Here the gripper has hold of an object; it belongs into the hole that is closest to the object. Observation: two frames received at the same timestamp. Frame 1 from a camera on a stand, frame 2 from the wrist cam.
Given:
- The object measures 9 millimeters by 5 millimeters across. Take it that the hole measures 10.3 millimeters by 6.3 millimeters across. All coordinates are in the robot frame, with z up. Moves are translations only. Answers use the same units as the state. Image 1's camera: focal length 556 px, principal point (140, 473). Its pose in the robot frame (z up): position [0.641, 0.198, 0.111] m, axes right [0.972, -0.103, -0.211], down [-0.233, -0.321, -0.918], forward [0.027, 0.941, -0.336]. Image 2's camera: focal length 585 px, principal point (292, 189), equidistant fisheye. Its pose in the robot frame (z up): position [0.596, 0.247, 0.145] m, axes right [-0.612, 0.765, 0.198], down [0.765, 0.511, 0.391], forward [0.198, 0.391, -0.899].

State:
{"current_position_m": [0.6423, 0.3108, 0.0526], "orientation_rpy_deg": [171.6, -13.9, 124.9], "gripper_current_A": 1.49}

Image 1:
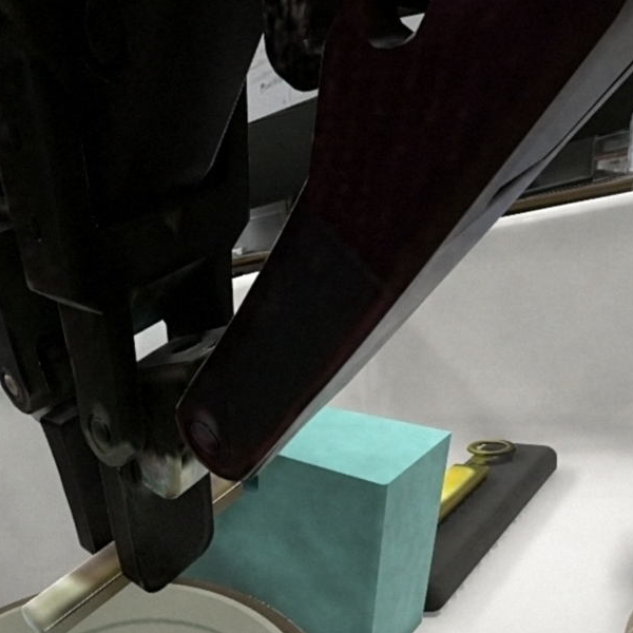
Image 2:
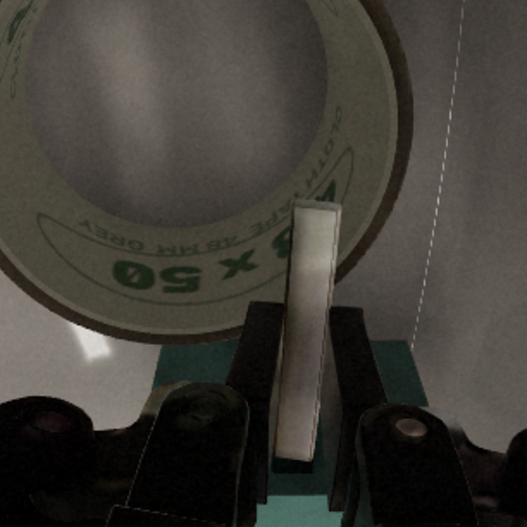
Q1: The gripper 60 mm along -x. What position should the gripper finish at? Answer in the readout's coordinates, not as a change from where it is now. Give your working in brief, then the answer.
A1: Now at [0.6423, 0.3108, 0.0526]
Move by [-0.0600, 0.0000, 0.0000]
x: 0.6423 - 0.0600 = 0.5823
y: 0.3108 + 0.0000 = 0.3108
z: 0.0526 + 0.0000 = 0.0526
Answer: [0.5823, 0.3108, 0.0526]
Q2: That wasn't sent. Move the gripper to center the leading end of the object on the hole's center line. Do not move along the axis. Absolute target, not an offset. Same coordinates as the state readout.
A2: [0.6419, 0.3113, 0.0511]
